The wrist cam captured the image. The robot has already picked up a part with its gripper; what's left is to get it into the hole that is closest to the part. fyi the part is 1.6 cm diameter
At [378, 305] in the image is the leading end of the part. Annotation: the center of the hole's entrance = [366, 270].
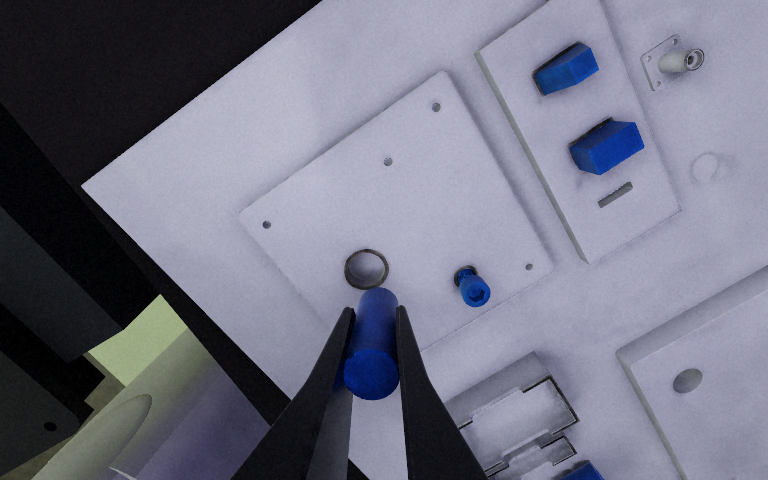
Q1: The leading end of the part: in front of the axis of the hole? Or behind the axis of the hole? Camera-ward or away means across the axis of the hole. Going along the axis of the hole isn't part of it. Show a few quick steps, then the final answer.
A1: Leading end at [378, 305], hole at [366, 270]
Gap along the axis ≈ 33.2 mm
Pushed straight in, it lands at [374, 271]
Its miss has a component of 2.4 px away from the viewer
Scale that way ≈ 1.91 px/mm
Offset = 2.4 / 1.91 = 1.3 mm
Answer: behind
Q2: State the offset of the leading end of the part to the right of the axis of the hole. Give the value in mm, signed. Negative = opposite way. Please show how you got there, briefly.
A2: Leading end at [378, 305], hole at [366, 270]
Gap along the axis ≈ 33.2 mm
Pushed straight in, it lands at [374, 271]
Its miss has a component of 7.8 px to the right
Scale that way ≈ 2.09 px/mm
Offset = 7.8 / 2.09 = 3.7 mm
Answer: 3.7
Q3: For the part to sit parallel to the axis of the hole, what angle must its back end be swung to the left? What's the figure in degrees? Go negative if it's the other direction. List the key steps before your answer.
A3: Leading end at [378, 305]
30 mm back along its center line: [374, 342]
If it were straight, that would be at [384, 350]
The difference has a component of 9.1 px to the left
At about 3.09 px/mm, that's 9.1 / 3.09 = 2.9 mm
Its back end leans asin(2.9 / 30) = 6° that way, so its leading end points to the right
Answer: -6
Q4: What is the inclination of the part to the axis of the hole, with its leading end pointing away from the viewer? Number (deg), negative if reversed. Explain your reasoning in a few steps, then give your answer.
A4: Leading end at [378, 305]
30 mm back along its center line: [374, 342]
If it were straight, that would be at [384, 350]
The difference has a component of 8.6 px toward the viewer
At about 2.62 px/mm, that's 8.6 / 2.62 = 3.3 mm
Its back end leans asin(3.3 / 30) = 6° that way, so its leading end points away from the viewer
Answer: 6
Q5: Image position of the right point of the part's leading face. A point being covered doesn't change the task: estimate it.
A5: [398, 304]
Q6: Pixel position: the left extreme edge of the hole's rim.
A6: [347, 272]
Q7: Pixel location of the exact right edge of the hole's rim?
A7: [384, 268]
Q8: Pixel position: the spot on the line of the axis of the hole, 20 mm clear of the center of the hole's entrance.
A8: [367, 289]
